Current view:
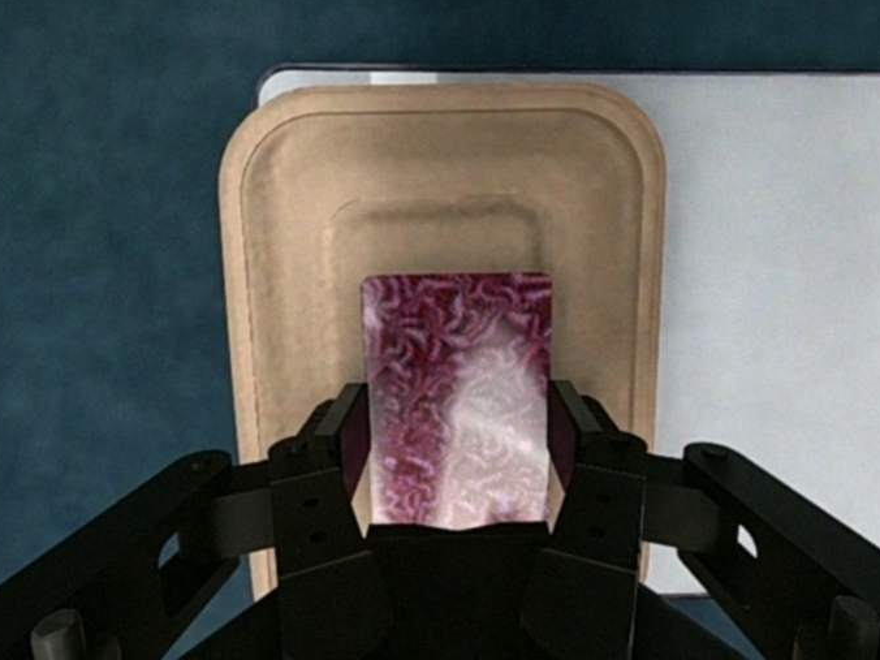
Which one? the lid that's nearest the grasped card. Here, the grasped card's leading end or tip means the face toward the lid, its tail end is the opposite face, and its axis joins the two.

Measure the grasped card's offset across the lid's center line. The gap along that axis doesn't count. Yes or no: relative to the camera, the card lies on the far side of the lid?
Yes
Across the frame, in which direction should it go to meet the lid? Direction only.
left
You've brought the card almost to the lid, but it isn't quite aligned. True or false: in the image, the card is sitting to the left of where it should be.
False
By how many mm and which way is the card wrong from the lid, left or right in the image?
6.2 mm right
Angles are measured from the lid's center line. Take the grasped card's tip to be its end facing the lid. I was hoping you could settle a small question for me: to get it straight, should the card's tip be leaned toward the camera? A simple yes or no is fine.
No
